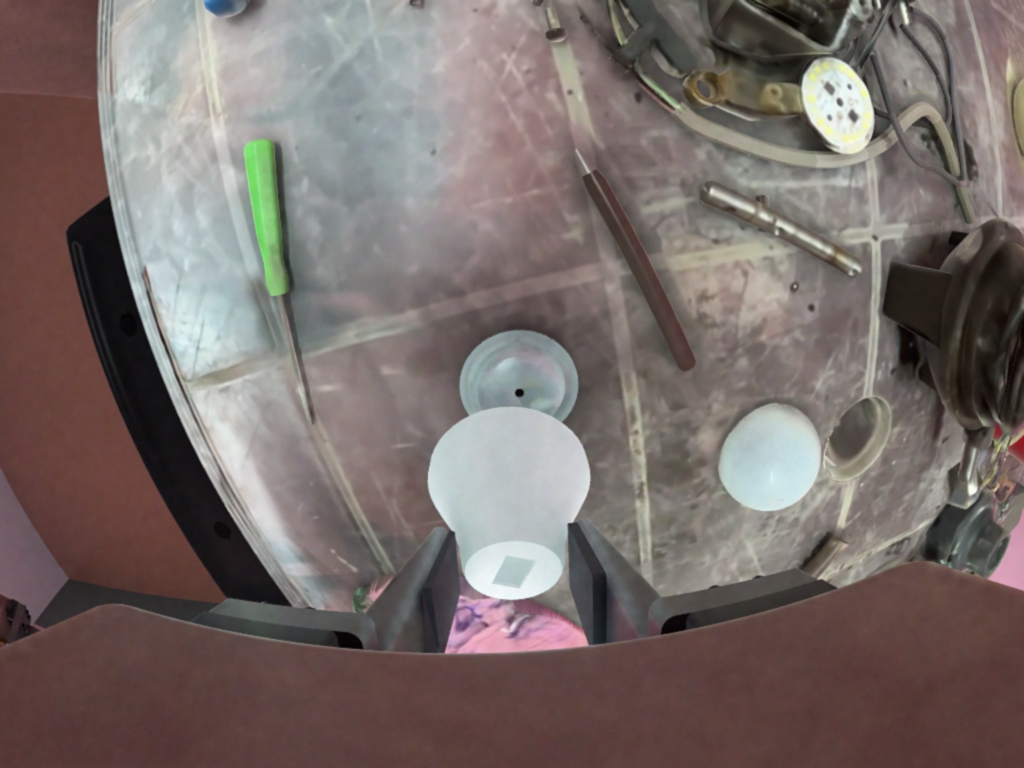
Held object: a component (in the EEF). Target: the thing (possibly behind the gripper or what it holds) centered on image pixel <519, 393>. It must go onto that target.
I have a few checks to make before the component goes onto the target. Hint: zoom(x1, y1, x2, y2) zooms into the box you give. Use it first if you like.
zoom(270, 310, 650, 690)
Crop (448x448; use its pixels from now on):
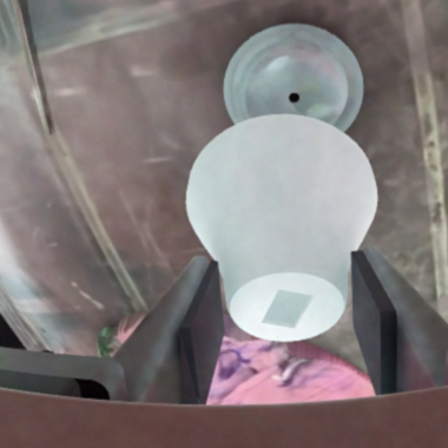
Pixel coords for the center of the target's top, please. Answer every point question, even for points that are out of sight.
(294, 98)
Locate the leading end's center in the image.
(281, 191)
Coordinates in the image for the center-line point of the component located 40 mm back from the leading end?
(286, 288)
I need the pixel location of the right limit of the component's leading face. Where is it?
(372, 186)
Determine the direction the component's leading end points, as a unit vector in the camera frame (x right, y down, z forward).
[-0.04, -0.46, 0.89]
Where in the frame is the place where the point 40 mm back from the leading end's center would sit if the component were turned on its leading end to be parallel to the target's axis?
(282, 280)
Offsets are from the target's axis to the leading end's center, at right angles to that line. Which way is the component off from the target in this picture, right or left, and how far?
Left, 5.4 mm
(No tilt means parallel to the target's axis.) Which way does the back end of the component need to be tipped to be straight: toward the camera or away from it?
The back end needs to be tipped toward the camera.
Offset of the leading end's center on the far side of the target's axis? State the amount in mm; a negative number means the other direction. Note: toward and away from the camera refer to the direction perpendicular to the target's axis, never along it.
+18.0
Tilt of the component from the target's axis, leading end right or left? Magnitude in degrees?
Left, 1 degree
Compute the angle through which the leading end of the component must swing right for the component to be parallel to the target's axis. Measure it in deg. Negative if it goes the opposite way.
+1
